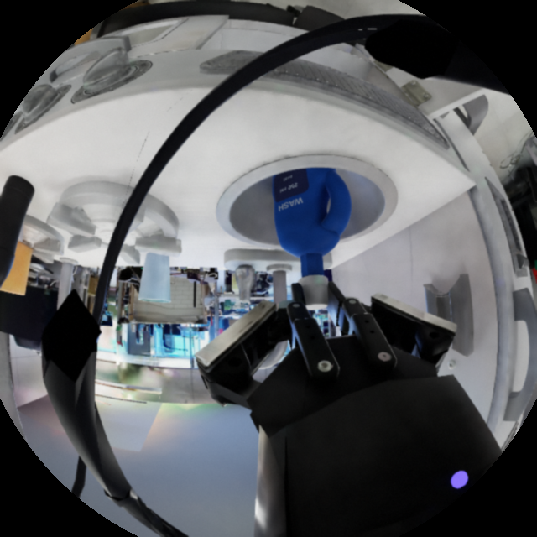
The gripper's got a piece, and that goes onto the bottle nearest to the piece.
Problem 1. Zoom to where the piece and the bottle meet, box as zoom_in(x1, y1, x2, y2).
zoom_in(260, 240, 360, 340)
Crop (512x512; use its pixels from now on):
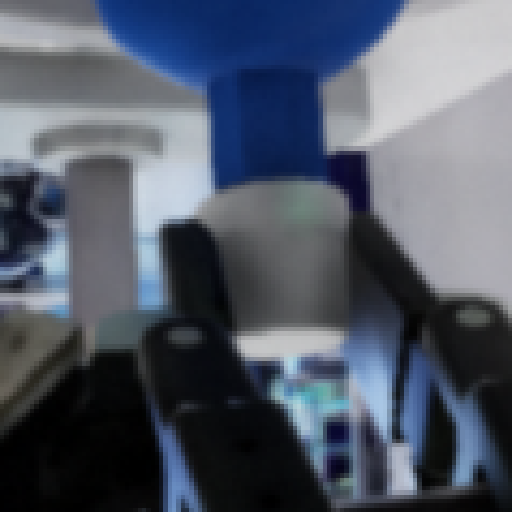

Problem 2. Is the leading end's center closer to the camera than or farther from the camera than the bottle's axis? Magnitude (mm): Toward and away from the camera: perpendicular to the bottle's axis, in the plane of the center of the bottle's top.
Unclear from this view: somewhere between 14 mm closer and 2 mm farther. I'd look again from closer, or from another side.

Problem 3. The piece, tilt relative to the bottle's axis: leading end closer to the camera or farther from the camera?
farther

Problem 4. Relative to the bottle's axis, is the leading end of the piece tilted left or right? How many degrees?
left, 1°

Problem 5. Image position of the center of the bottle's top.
(271, 190)

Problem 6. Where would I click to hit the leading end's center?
(270, 207)

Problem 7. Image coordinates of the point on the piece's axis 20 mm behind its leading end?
(279, 327)

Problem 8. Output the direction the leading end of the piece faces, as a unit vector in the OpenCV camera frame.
[-0.01, -0.92, 0.40]

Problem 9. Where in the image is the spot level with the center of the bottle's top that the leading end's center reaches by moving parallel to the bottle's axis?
(268, 188)

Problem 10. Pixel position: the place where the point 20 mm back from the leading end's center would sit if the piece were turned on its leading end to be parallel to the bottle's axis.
(278, 331)

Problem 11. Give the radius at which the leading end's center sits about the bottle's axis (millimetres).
2 mm
